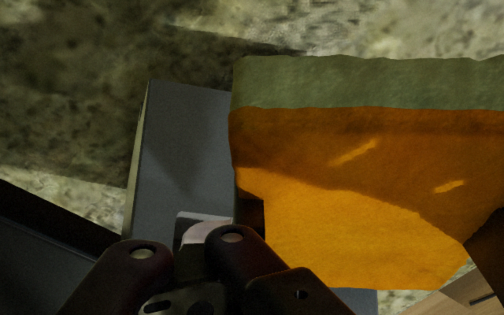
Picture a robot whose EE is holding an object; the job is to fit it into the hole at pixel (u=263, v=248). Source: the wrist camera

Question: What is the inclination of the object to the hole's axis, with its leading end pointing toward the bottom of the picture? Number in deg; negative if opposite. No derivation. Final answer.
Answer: 4
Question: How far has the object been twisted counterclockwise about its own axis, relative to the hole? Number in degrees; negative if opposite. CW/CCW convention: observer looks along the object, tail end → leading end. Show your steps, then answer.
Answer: Across its leading end, its midline runs from [255, 261] to [432, 267]
Matched to the hole, that would run from [255, 263] to [432, 266]
So it's rolled about 1° clockwise
Final answer: -1
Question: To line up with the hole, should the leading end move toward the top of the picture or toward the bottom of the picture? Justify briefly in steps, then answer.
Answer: Leading end at [343, 264], hole at [263, 248]
Gap along the axis ≈ 19.8 mm
Pushed straight in, it lands at [323, 276]
Its miss has a component of 23.6 px toward the bottom of the picture
Scale that way ≈ 2.44 px/mm
Offset = 23.6 / 2.44 = 9.7 mm
Final answer: up
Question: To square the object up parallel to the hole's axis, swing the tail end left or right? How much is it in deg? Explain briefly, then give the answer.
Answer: Leading end at [343, 264]
50 mm back along its center line: [359, 214]
If it were straight, that would be at [410, 226]
The difference has a component of 45.6 px left
At about 3.02 px/mm, that's 45.6 / 3.02 = 15.1 mm
Its tail end leans asin(15.1 / 50) = 18° that way, so its leading end points right
Final answer: right, 18 degrees
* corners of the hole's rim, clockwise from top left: [176, 210], [345, 231], [347, 285], [170, 267]
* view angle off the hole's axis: 22 degrees
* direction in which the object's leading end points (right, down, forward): [0.04, 0.47, 0.88]
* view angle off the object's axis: 19 degrees
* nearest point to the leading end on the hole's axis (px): [278, 234]
